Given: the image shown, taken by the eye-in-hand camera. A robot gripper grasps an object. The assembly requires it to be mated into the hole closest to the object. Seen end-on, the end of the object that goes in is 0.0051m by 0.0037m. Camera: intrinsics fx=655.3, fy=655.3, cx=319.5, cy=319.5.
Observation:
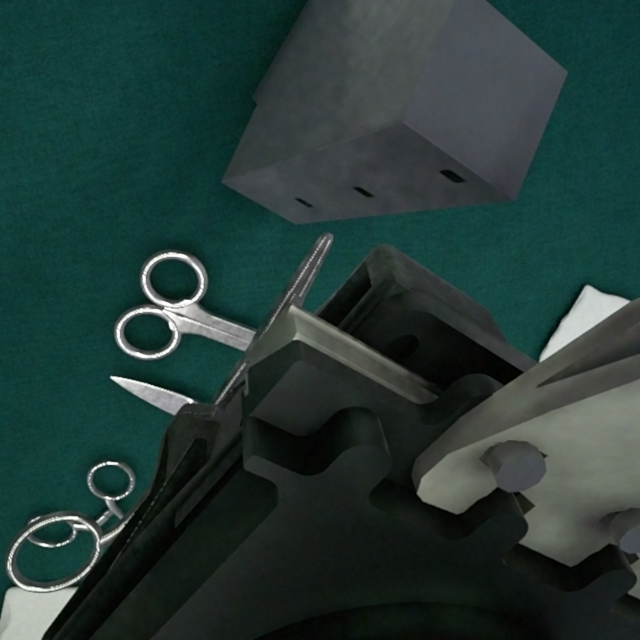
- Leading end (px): (329, 233)
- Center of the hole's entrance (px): (363, 192)
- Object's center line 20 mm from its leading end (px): (293, 293)
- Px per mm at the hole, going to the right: 3.6
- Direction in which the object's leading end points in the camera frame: [0.51, -0.86, -0.03]
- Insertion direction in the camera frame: [0.40, -0.91, 0.10]
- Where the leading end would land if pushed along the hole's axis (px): (348, 191)
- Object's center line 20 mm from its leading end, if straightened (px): (301, 297)
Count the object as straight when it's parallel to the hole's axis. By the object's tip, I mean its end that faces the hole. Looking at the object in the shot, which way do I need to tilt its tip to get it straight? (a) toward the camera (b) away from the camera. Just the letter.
b
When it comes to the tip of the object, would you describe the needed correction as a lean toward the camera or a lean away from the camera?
Away
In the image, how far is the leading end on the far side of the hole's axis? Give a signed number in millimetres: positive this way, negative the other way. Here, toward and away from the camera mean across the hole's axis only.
5
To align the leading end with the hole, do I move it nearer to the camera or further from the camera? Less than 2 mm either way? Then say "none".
Nearer
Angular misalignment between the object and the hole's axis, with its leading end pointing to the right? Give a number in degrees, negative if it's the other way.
7
